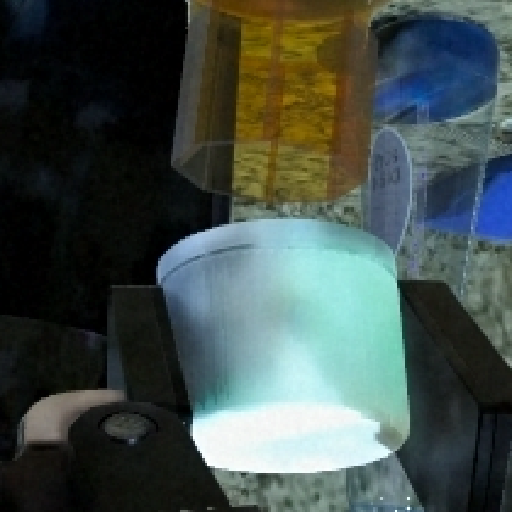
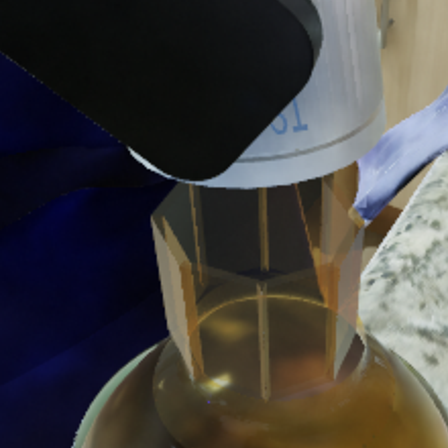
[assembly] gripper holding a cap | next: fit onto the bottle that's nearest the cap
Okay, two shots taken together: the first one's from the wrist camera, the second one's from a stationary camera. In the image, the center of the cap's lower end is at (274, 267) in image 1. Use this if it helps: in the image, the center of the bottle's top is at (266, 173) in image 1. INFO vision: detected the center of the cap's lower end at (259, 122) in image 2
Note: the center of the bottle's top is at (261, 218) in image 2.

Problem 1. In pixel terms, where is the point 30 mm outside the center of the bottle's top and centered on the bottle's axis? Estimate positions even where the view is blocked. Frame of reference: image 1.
(243, 386)
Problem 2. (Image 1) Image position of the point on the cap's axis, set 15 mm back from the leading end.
(277, 373)
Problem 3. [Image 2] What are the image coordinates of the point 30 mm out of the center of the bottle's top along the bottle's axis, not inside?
(253, 3)
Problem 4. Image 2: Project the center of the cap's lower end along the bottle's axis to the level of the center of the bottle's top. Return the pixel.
(262, 207)
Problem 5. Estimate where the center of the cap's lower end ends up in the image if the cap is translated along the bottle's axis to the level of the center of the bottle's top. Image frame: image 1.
(283, 175)
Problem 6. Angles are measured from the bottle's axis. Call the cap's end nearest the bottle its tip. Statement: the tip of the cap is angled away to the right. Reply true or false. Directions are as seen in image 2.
true
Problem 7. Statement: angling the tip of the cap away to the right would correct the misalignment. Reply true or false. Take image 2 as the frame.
false
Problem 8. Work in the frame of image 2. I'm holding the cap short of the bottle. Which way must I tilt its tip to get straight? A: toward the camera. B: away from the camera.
B
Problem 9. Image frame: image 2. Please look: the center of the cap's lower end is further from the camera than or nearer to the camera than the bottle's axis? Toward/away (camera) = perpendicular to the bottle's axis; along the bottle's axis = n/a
Further
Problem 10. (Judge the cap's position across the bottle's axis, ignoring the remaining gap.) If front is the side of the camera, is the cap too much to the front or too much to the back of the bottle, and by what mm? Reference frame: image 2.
Too much to the back, 2.3 mm.
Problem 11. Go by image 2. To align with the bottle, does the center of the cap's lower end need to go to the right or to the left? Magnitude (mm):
0.2 mm left
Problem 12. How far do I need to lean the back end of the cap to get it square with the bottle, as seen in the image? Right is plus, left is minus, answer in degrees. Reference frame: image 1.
-7.1°
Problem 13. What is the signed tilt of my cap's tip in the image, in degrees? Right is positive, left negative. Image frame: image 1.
-7.1°
